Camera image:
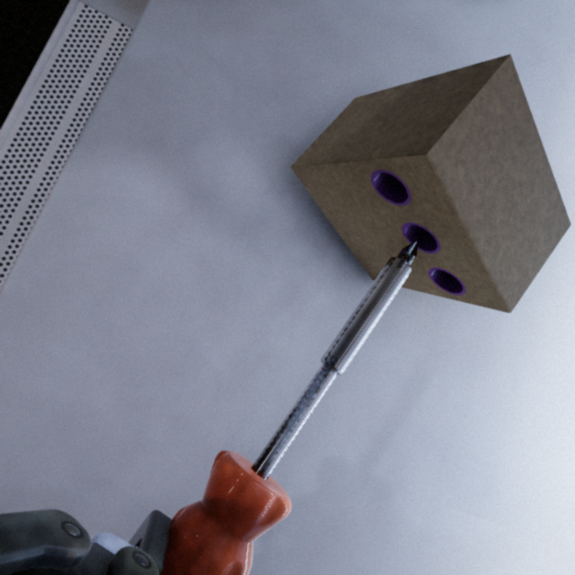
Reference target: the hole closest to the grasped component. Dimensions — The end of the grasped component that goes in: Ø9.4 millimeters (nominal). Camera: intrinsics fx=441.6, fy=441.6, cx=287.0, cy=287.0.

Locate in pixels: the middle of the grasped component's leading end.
(416, 241)
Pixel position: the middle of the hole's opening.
(420, 238)
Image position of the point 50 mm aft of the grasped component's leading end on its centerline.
(344, 347)
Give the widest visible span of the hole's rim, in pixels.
38 px
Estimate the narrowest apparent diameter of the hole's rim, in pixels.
19 px
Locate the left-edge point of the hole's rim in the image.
(405, 227)
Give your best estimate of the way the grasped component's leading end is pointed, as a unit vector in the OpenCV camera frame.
[0.58, -0.79, 0.21]
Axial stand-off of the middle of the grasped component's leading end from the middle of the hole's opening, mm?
5.3 mm
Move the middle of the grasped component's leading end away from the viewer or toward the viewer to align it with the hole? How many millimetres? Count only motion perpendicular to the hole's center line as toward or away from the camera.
Away, 5.5 mm
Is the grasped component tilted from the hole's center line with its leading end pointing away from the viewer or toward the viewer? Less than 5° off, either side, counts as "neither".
neither
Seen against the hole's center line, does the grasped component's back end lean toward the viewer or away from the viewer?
Away
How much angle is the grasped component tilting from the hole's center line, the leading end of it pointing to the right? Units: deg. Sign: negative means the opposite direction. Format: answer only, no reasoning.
-4
